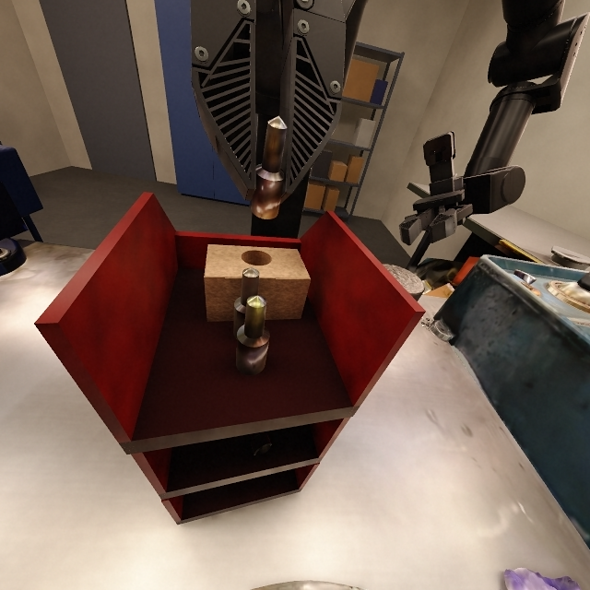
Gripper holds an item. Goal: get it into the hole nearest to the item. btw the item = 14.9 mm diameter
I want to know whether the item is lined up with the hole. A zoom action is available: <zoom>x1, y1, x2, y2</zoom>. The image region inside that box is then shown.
<zoom>180, 60, 450, 330</zoom>
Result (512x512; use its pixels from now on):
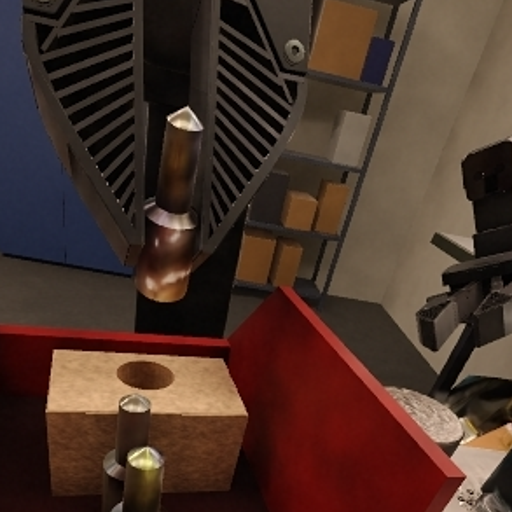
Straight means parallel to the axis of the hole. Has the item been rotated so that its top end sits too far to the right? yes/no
yes
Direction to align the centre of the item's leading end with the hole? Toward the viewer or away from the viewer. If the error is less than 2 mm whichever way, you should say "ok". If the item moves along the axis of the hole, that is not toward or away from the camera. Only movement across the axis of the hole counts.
toward
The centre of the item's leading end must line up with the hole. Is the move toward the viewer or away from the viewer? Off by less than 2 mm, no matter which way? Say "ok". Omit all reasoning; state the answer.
toward
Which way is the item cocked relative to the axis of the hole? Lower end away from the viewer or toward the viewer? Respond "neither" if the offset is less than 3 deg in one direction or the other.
away
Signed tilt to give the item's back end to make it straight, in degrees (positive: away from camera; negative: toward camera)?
+16°
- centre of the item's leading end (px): (161, 285)
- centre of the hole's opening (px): (145, 374)
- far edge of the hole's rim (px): (147, 361)
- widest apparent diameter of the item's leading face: 52 px
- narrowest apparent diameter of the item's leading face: 31 px
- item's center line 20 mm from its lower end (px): (171, 218)
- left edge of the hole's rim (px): (116, 371)
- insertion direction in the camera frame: [-0.17, 0.78, 0.61]
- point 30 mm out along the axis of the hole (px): (153, 280)
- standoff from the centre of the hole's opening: 2.74 cm
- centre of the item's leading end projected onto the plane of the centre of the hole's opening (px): (153, 368)
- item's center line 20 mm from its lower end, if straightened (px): (168, 210)
